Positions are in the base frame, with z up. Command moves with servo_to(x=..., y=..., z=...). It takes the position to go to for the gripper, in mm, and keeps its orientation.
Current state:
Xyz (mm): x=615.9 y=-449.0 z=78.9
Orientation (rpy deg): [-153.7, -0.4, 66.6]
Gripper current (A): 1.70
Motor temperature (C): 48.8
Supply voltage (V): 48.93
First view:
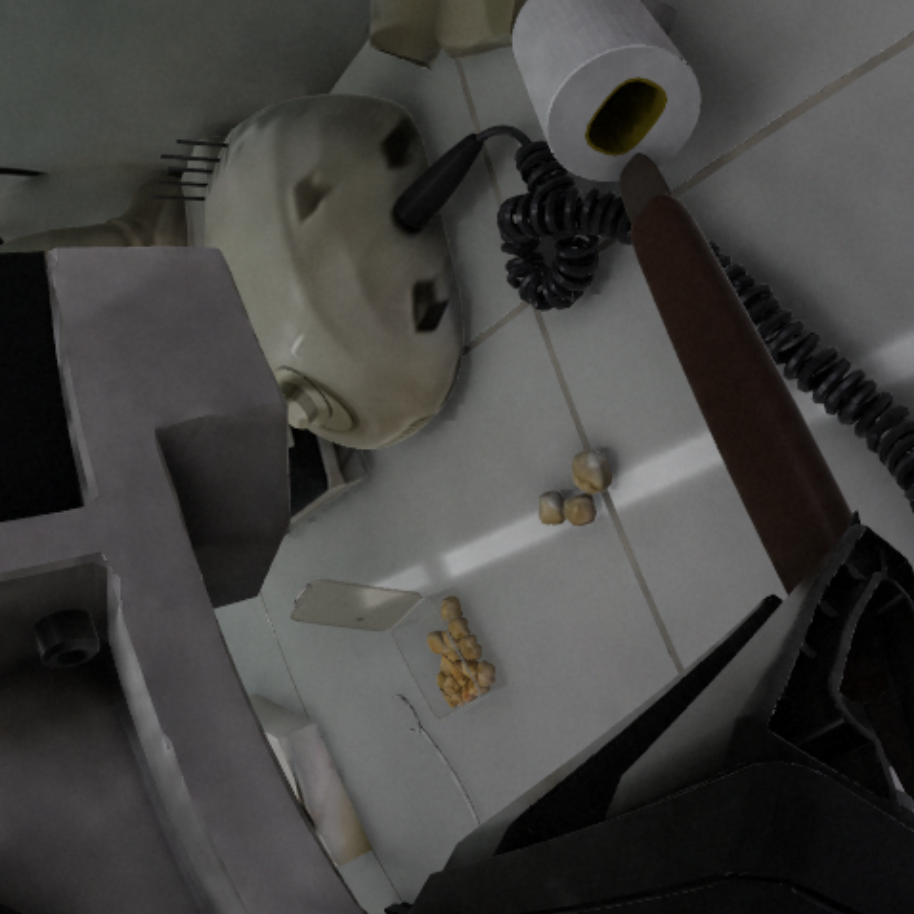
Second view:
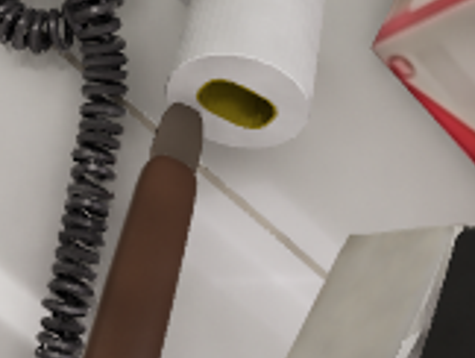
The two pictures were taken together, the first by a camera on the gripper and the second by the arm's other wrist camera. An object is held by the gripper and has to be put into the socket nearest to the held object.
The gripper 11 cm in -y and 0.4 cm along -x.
servo_to(x=611.9, y=-559.0, z=78.9)
